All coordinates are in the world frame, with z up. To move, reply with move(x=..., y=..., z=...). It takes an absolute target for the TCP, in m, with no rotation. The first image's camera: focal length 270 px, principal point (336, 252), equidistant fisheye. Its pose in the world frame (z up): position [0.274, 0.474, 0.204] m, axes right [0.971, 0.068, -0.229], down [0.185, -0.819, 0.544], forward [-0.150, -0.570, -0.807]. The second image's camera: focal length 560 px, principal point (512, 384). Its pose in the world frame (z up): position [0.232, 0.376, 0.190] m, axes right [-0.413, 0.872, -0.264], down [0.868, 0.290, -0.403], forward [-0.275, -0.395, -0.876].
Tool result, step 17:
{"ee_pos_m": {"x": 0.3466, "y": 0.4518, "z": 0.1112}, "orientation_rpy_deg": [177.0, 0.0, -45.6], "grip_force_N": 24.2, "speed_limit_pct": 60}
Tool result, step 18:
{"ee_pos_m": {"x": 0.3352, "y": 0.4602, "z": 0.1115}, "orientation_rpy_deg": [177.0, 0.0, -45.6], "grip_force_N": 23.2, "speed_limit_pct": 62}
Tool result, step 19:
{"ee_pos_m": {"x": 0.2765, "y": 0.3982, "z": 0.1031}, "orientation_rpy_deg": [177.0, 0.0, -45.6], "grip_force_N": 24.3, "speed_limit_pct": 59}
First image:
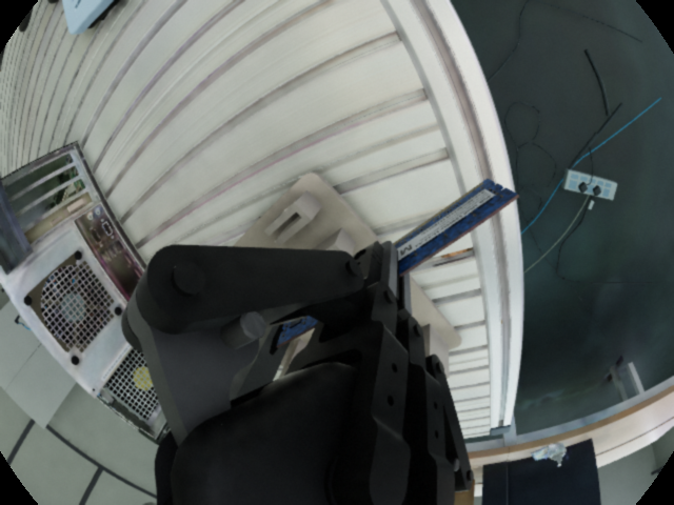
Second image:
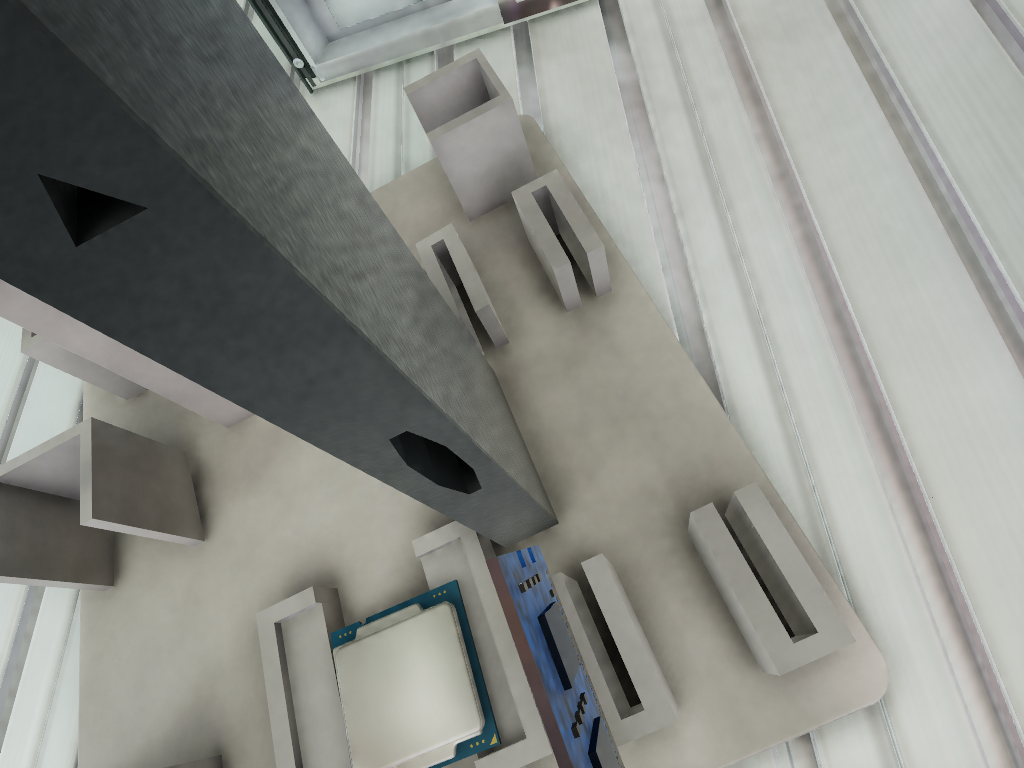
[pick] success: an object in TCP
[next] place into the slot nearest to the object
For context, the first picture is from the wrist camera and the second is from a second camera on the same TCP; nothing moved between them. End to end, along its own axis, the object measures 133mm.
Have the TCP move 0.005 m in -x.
move(x=0.2715, y=0.3982, z=0.1031)
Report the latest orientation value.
[177.0, 0.0, -45.6]
